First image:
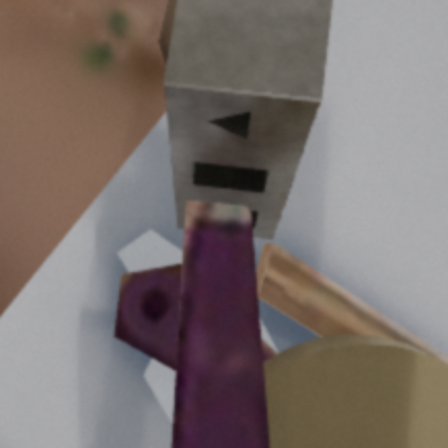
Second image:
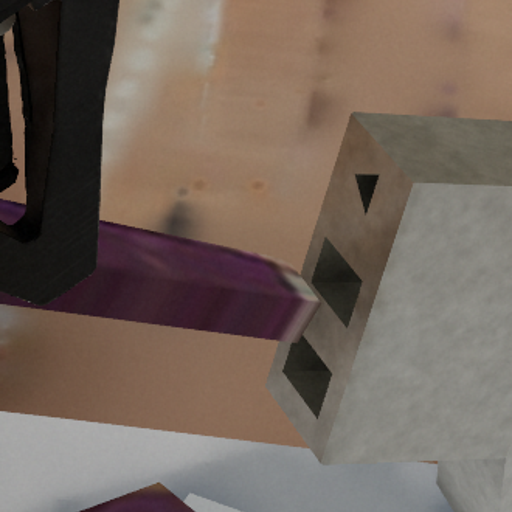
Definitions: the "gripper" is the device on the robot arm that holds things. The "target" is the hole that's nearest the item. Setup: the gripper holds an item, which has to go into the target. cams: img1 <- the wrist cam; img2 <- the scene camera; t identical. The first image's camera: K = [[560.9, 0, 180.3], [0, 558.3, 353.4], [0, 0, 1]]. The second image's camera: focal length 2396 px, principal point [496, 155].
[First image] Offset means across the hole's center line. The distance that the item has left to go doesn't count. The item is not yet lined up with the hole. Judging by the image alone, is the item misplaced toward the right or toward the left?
Toward the left

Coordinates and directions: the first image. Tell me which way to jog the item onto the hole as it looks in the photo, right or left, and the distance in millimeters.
Right, 1.7 millimeters

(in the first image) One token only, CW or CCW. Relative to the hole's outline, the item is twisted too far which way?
CW

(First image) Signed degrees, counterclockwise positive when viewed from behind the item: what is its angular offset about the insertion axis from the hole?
-3

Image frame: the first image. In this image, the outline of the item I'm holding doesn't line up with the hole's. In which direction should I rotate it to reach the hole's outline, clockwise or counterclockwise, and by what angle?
Counterclockwise, 3°.

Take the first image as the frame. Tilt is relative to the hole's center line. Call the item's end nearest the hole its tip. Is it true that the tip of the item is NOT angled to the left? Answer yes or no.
no

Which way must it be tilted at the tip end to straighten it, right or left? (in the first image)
right

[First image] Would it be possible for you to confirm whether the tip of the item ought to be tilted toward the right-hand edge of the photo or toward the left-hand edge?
It ought to be tilted toward the right-hand edge.

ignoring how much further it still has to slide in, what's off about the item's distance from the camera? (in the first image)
it's too far

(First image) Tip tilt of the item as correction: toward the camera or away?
As correction, the tip should be tilted 13° toward the camera.
